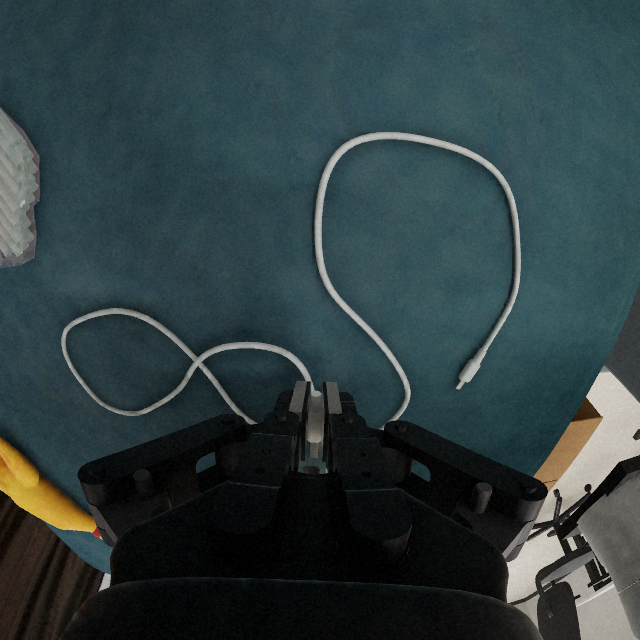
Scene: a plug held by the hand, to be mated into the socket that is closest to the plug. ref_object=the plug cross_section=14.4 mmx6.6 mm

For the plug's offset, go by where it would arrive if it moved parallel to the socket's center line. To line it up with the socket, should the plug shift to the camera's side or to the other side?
the camera's side
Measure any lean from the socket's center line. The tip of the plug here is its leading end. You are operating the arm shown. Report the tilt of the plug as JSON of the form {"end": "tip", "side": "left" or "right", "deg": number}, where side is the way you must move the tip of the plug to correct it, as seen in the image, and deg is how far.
{"end": "tip", "side": "left", "deg": 4.0}
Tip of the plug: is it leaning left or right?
Right.
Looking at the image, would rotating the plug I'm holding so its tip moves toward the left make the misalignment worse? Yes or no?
No
